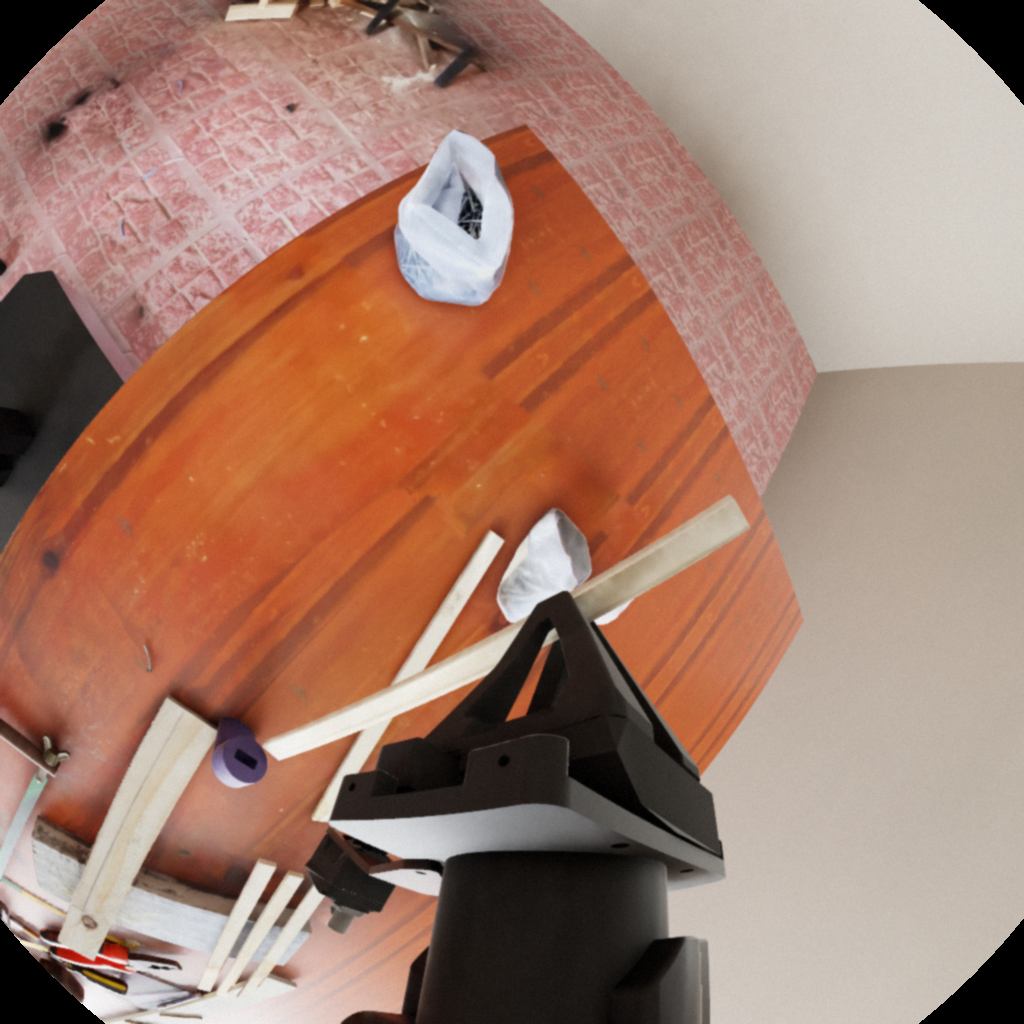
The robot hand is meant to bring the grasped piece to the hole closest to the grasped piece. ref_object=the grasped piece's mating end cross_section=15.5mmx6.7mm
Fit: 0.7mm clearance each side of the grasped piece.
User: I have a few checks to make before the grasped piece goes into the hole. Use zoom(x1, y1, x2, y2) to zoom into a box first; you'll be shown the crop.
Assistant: zoom(210, 710, 310, 810)
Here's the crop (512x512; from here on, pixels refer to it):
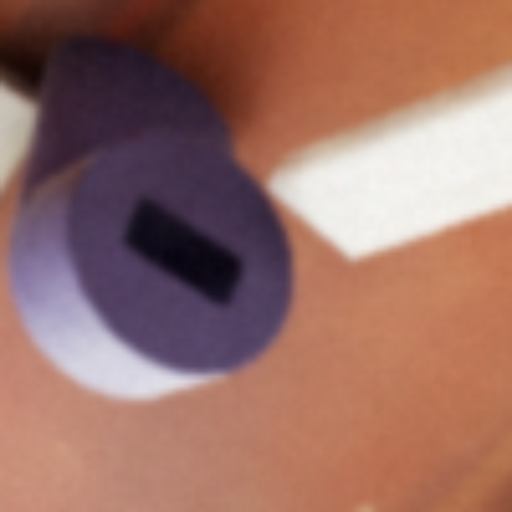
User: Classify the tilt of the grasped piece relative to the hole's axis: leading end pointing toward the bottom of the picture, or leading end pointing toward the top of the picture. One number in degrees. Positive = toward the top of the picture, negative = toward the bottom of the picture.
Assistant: 1
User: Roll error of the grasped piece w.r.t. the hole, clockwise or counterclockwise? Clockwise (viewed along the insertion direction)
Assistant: clockwise
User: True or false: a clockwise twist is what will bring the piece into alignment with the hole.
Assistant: False
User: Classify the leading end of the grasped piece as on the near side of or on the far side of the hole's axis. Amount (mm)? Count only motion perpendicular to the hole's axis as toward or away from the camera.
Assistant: 17.1 mm to the far side
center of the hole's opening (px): (184, 252)
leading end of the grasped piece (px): (318, 207)
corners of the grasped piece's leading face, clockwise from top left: (285, 153), (371, 227), (350, 261), (263, 187)
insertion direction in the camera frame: [-0.78, 0.54, 0.31]
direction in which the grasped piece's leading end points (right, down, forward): [-0.79, 0.52, 0.31]
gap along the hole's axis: 10.4 mm
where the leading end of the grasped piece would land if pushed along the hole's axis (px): (285, 221)
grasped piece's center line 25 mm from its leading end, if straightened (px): (403, 169)
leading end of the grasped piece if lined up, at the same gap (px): (214, 239)
